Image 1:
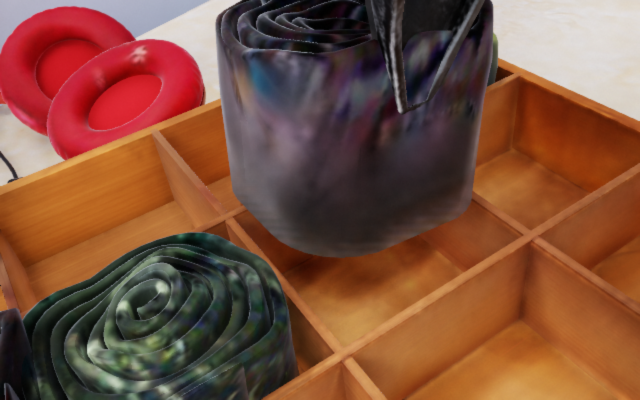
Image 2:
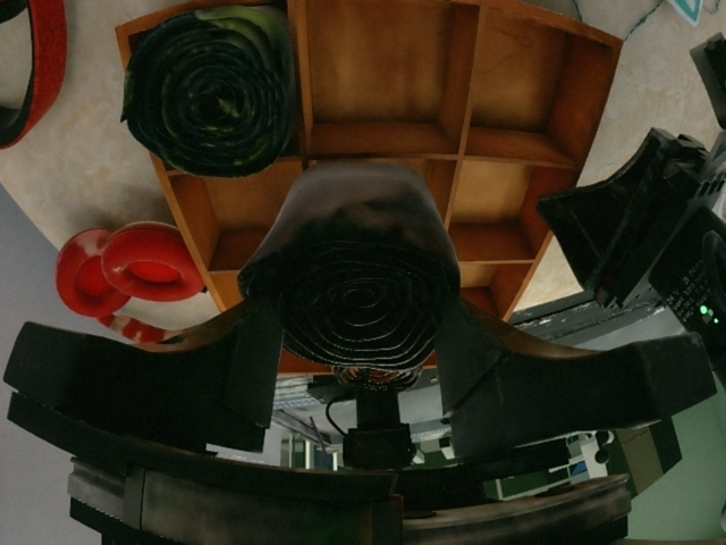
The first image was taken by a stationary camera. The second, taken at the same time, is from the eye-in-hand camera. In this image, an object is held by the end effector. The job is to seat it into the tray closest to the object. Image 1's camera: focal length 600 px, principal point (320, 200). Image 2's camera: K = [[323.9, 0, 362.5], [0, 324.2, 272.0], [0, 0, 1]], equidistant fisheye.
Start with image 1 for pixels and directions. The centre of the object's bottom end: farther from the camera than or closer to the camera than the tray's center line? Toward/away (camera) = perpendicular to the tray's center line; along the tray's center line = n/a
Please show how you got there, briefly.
Image 1: leading end at (349, 186), tray at (370, 224)
Image 2: leading end at (359, 227), tray at (381, 217)
Let g be the gap along the axis, d the offset away from image 1's camera, and s the offset to the right in image 1
s ≈ -6.7 mm
In image 1 it looks 15.6 mm out along the axis: 0.74 g + 0.68 d + 0.01 s = 15.6
In image 2 it looks 3.4 mm out along the axis: 0.62 g - 0.53 d - 0.57 s = 3.4
Solving: g = 9.9 mm, d = 12.3 mm
Answer: Farther

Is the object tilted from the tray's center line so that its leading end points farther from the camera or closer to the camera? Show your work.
If it were straight, the object would be seen about 51° from end-on
It's seen about 59° from end-on
Its rear end leans 59 - 51 = 8° farther from the camera, so its leading end points closer to the camera
Answer: Closer

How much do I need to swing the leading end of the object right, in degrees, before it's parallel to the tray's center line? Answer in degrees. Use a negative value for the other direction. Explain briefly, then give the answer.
Leading end at (349, 186)
50 mm back along its center line: (348, 63)
If it were straight, that would be at (338, 72)
The difference has a component of 10.6 px right
At about 2.92 px/mm, that's 10.6 / 2.92 = 3.6 mm
Its rear end leans asin(3.6 / 50) = 4° that way, so its leading end points left
Answer: 4

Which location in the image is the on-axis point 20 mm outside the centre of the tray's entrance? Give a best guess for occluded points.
(367, 184)

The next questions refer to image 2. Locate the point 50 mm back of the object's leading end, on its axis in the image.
(357, 286)

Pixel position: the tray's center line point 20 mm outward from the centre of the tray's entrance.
(385, 239)

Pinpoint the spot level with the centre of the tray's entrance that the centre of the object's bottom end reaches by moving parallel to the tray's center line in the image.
(358, 217)

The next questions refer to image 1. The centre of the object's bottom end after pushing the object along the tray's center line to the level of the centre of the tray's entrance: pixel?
(351, 205)
